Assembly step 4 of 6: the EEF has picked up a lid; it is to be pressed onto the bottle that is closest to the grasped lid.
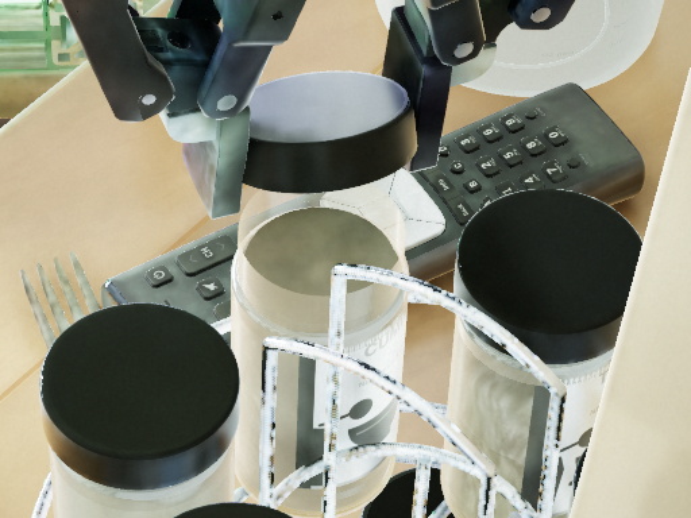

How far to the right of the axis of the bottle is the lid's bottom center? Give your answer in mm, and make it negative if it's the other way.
-0.7
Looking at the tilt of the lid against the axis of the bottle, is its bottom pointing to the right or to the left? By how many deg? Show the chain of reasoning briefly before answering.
Bottom at (321, 154)
10 mm back along its center line: (317, 115)
If it were straight, that would be at (322, 124)
The difference has a component of 5.7 px to the left
At about 4.29 px/mm, that's 5.7 / 4.29 = 1.3 mm
Its top leans asin(1.3 / 10) = 7° that way, so its bottom points to the right
Answer: 7° right
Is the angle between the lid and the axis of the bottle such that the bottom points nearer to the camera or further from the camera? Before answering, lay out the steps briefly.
Bottom at (321, 154)
10 mm back along its center line: (317, 115)
If it were straight, that would be at (322, 124)
The difference has a component of 12.1 px further from the camera
At about 3.09 px/mm, that's 12.1 / 3.09 = 3.9 mm
Its top leans asin(3.9 / 10) = 23° that way, so its bottom points nearer to the camera
Answer: nearer
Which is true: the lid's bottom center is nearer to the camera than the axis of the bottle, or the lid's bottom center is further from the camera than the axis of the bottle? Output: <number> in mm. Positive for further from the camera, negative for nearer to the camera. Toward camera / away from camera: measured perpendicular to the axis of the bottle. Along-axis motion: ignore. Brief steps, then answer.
Bottom at (321, 154), bottle at (320, 264)
Gap along the axis ≈ 25.1 mm
Pushed straight on, it lands at (319, 225)
Its miss has a component of 38.9 px further from the camera
Scale that way ≈ 3.12 px/mm
Offset = 38.9 / 3.12 = 12.5 mm
Answer: 12.5
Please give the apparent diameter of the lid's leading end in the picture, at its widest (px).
192
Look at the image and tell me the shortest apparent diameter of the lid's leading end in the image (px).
75
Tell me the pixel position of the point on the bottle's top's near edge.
(318, 324)
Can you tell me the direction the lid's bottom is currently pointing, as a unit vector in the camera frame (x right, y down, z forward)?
[0.09, 0.90, 0.43]
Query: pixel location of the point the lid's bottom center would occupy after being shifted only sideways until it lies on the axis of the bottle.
(323, 193)
